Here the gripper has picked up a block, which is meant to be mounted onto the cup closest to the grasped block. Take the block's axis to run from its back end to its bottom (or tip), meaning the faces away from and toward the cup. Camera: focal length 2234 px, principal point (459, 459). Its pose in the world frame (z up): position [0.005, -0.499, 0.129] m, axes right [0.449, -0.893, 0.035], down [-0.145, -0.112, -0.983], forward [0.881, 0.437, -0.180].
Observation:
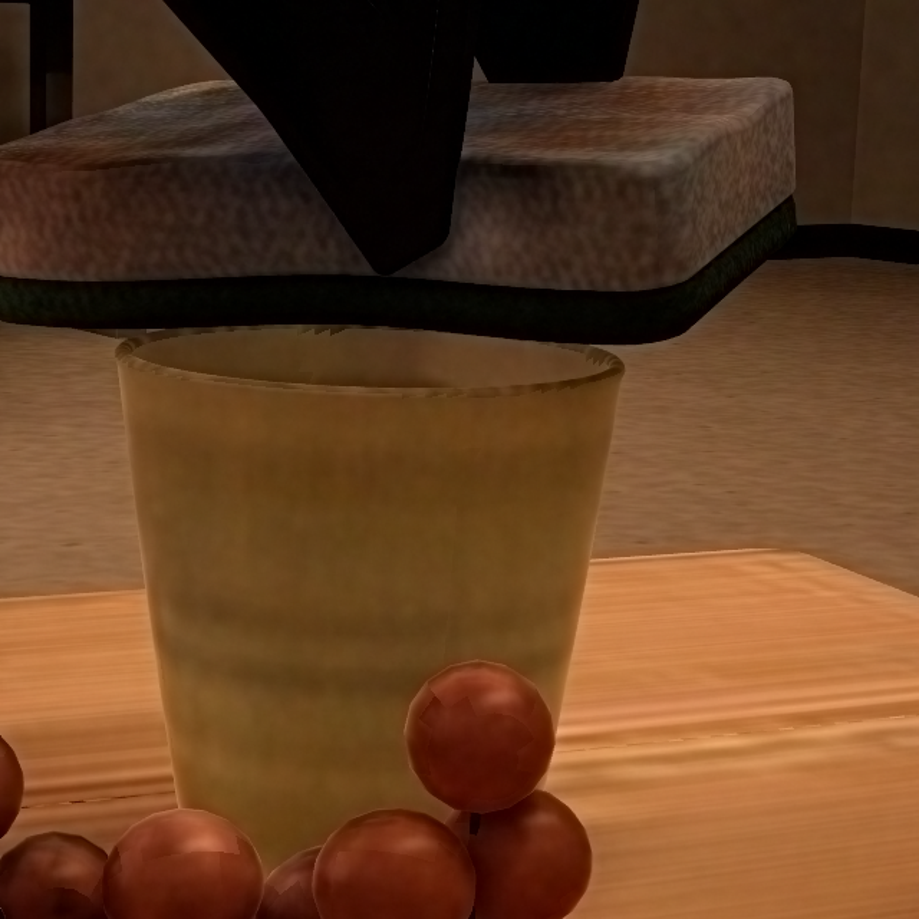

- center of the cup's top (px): (370, 350)
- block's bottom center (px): (394, 277)
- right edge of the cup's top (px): (626, 358)
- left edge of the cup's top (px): (113, 342)
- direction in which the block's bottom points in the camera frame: [0.08, 0.95, 0.31]
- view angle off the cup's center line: 82°
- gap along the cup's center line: 10 mm
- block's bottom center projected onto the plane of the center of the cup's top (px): (392, 343)
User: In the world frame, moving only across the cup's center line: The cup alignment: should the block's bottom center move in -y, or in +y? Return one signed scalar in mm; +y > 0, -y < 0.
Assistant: -2
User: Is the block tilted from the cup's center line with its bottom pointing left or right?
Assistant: right
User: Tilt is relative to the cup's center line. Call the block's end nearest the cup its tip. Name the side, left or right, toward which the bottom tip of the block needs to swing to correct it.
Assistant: left
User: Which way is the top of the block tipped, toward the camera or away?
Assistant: toward
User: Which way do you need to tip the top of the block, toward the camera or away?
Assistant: away
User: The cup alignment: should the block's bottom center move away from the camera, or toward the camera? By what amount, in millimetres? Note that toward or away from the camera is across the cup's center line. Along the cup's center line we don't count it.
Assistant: toward, 10 mm
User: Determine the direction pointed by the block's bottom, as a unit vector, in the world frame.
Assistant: [0.17, -0.04, -0.98]
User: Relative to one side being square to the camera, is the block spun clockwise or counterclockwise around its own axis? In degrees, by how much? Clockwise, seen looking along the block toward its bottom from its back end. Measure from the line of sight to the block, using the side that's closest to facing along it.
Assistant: clockwise, 27°
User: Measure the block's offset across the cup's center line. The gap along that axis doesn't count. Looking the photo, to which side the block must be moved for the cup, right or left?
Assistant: Left
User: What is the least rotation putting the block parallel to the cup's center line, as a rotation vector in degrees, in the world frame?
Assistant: [2, 10, 0]
